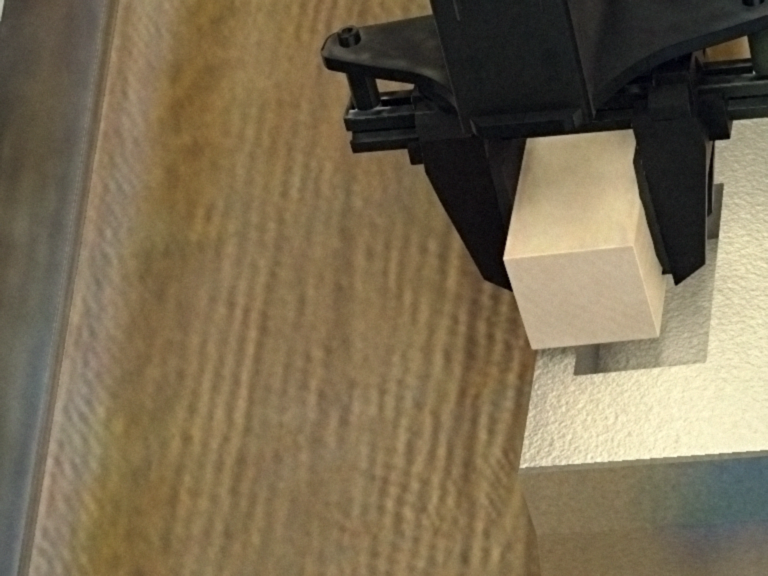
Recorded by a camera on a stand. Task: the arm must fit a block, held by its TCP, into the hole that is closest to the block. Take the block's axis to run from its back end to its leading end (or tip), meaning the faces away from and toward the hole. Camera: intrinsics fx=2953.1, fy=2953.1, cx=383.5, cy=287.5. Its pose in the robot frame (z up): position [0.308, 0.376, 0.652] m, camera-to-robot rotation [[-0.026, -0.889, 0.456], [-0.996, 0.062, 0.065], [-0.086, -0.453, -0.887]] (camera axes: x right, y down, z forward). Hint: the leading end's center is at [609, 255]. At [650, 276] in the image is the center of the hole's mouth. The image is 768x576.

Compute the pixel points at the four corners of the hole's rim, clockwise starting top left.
[599, 195], [724, 182], [706, 365], [573, 376]
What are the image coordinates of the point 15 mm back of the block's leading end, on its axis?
[596, 207]
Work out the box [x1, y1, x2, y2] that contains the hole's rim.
[573, 182, 724, 376]
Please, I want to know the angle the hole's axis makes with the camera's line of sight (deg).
49.3
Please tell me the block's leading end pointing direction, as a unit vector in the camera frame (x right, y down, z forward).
[0.25, 0.74, 0.63]
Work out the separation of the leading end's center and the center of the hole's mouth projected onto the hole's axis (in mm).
5.8
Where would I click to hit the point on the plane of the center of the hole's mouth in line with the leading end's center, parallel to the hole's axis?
[614, 273]
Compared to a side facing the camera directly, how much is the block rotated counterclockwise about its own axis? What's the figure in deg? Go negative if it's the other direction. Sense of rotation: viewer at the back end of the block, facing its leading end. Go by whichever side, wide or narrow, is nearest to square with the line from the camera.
-16.1
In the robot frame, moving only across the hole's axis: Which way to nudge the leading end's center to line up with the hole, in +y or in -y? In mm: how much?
8.4 mm -y
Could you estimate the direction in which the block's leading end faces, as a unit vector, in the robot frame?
[-0.37, -0.16, -0.91]
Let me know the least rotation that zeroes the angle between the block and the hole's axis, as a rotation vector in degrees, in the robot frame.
[0, 0, 0]
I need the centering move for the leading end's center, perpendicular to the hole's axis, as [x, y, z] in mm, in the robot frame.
[-2.7, -8.4, 2.6]
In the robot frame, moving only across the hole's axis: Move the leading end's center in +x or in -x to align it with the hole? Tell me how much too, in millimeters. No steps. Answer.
2.7 mm -x
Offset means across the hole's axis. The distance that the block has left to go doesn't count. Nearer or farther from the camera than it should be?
farther
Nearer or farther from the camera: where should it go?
nearer
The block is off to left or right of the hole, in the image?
Left
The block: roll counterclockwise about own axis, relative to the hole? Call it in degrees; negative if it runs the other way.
-0.7
